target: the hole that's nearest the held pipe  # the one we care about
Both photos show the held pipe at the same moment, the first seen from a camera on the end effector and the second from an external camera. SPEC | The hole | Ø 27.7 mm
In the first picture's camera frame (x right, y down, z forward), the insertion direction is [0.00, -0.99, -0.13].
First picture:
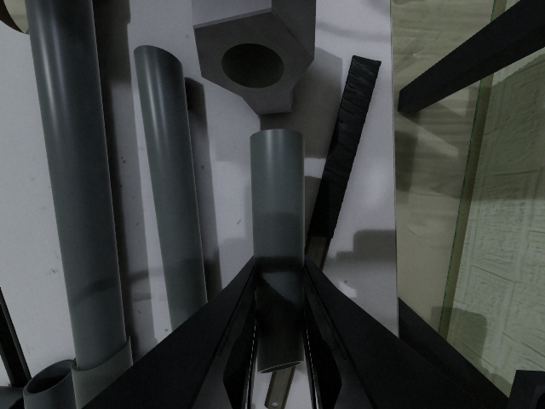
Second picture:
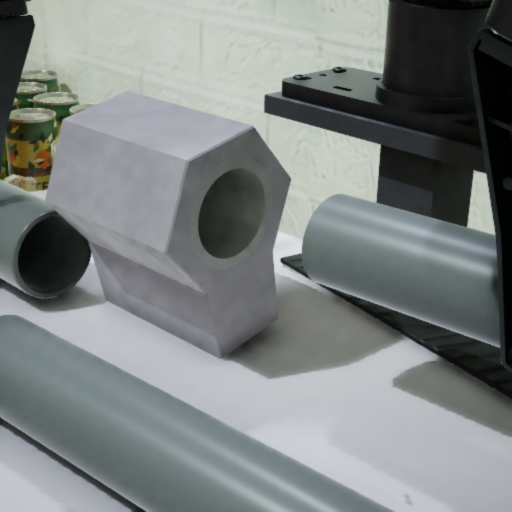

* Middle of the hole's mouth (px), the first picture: [253, 69]
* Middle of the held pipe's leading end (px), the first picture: [276, 138]
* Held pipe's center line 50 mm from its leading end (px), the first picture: [278, 238]
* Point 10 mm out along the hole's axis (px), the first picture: [253, 93]
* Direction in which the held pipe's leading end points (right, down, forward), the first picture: [-0.02, -0.99, -0.10]
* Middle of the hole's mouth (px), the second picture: [232, 213]
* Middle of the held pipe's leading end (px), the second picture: [331, 238]
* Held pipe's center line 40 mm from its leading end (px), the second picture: [452, 276]
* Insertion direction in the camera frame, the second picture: [-0.72, -0.29, 0.64]
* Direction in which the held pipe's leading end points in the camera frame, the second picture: [-0.73, -0.26, 0.63]
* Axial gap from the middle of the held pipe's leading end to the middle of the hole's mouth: 29 mm
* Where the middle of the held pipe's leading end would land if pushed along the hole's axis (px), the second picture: [257, 212]
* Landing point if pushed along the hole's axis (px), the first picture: [277, 73]
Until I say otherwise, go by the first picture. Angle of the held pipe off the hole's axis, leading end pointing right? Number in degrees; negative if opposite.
-1
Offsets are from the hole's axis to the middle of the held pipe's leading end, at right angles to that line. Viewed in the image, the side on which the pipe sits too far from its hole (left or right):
Right
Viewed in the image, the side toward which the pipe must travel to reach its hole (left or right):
Left
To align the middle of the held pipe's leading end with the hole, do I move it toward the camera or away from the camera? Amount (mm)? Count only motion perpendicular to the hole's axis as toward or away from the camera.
Toward, 2 mm
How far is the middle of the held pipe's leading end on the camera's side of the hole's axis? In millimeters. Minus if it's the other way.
-2
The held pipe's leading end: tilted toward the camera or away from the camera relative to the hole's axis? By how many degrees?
Away, 1 deg
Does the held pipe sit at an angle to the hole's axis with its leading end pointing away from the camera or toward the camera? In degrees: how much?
Away, 1 deg
